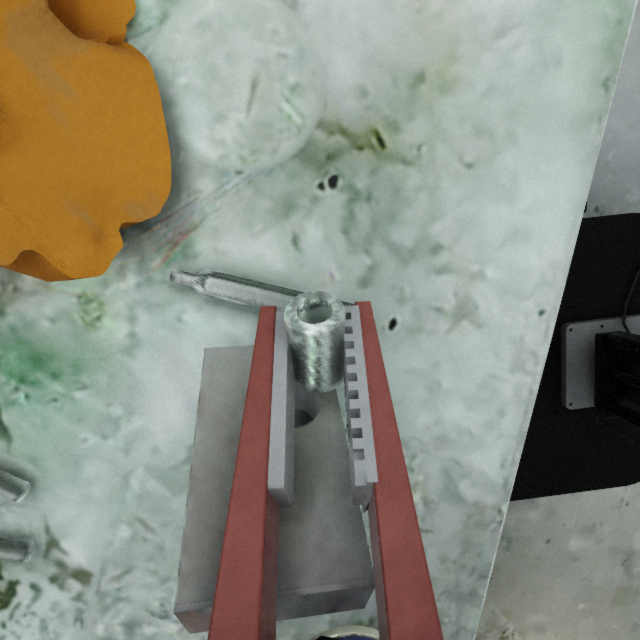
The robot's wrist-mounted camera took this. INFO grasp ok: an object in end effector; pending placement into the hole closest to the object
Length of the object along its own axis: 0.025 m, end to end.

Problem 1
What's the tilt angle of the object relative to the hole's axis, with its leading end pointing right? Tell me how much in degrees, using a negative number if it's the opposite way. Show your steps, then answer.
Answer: Leading end at (319, 373)
20 mm back along its center line: (315, 325)
If it were straight, that would be at (324, 318)
The difference has a component of 8.5 px left
At about 4.28 px/mm, that's 8.5 / 4.28 = 2.0 mm
Its back end leans asin(2.0 / 20) = 6° that way, so its leading end points right
Answer: 6
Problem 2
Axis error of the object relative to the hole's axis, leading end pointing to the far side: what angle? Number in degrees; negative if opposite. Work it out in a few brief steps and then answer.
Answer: If it were straight, the object would be seen about 40° from end-on
It's seen about 33° from end-on
Its back end leans 40 - 33 = 7° to the near side, so its leading end points to the far side
Answer: 7
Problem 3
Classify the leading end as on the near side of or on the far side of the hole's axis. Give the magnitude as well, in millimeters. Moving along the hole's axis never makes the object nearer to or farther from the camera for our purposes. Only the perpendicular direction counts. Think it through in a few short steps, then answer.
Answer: Leading end at (319, 373), hole at (288, 403)
Gap along the axis ≈ 12.6 mm
Pushed straight in, it lands at (317, 401)
Its miss has a component of 2.2 px to the far side
Scale that way ≈ 2.84 px/mm
Offset = 2.2 / 2.84 = 0.8 mm
Answer: far side, 0.8 mm
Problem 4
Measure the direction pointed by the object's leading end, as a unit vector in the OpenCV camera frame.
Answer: [0.05, 0.66, 0.75]
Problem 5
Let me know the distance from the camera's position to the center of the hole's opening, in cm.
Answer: 11.7 cm
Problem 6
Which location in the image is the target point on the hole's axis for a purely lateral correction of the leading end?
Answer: (288, 374)
